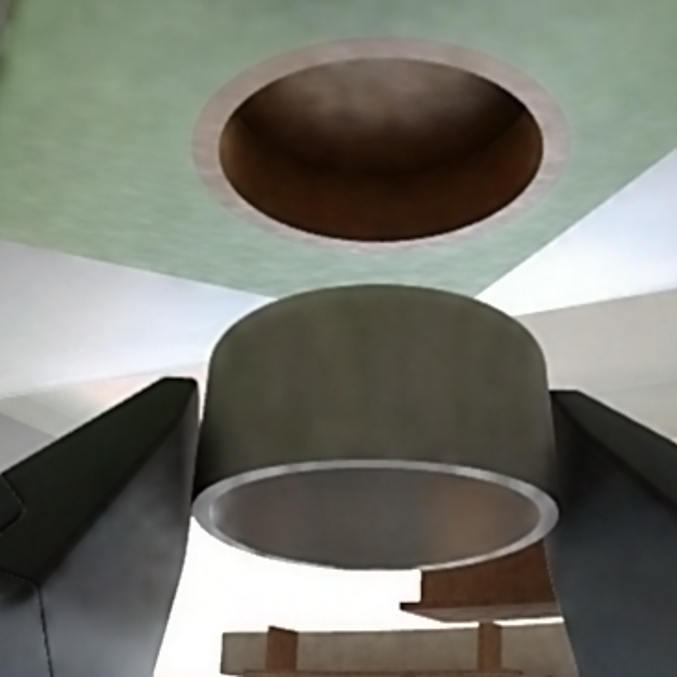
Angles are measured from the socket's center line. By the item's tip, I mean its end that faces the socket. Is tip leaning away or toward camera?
away
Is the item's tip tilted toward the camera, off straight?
No.
